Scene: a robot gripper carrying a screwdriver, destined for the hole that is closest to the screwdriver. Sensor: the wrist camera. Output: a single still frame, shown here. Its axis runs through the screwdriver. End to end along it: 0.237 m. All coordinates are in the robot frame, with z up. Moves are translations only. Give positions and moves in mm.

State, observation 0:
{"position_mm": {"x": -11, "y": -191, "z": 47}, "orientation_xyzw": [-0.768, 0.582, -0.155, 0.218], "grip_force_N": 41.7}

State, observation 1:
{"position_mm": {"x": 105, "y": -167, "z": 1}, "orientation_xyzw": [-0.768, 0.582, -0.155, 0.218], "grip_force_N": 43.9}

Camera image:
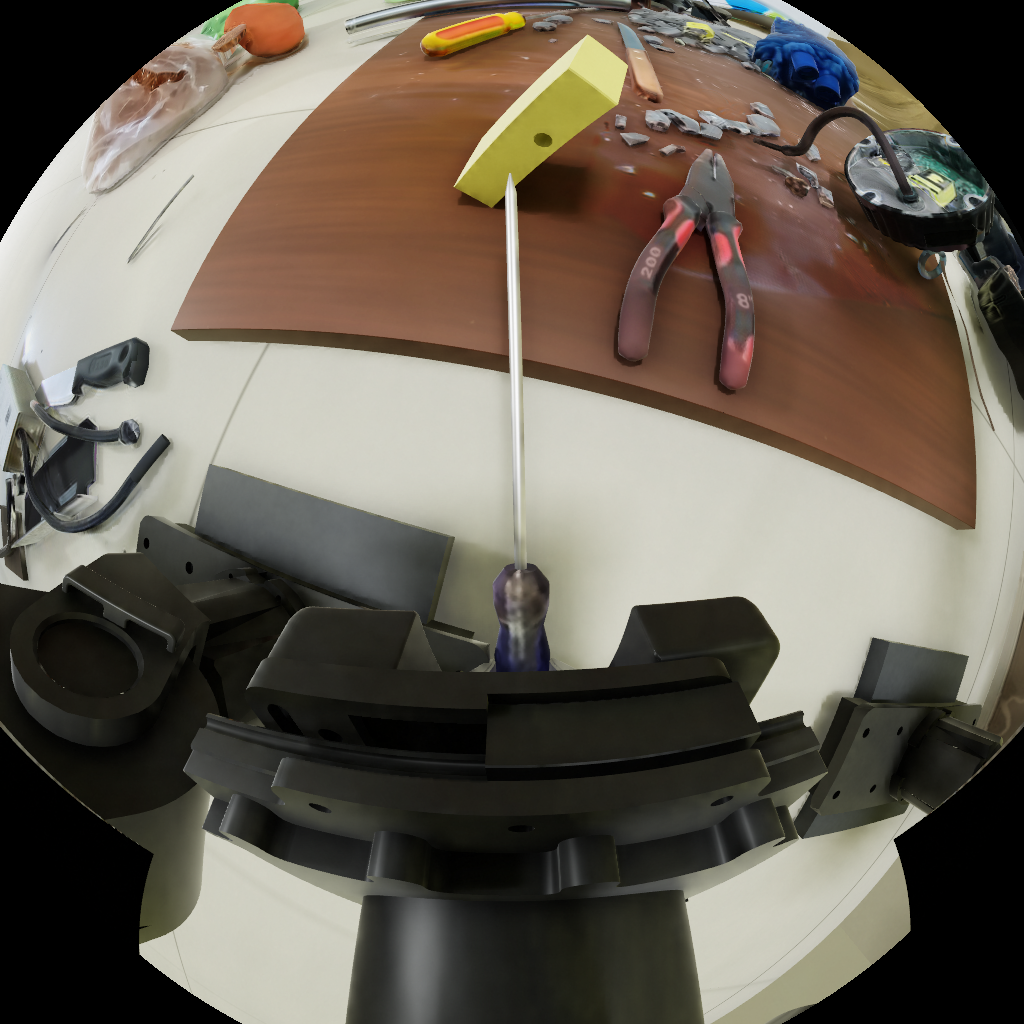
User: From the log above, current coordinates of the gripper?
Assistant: {"x": 105, "y": -167, "z": 1}

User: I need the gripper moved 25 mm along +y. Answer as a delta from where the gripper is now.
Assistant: {"x": 0, "y": 25, "z": 0}

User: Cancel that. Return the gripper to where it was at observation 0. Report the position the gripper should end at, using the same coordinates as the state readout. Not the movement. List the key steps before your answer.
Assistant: Now at {"x": 105, "y": -167, "z": 1}
Move by {"x": -116, "y": -24, "z": 46}
x: 105 - 116 = -11
y: -167 - 24 = -191
z: 1 + 46 = 47
=> {"x": -11, "y": -191, "z": 47}
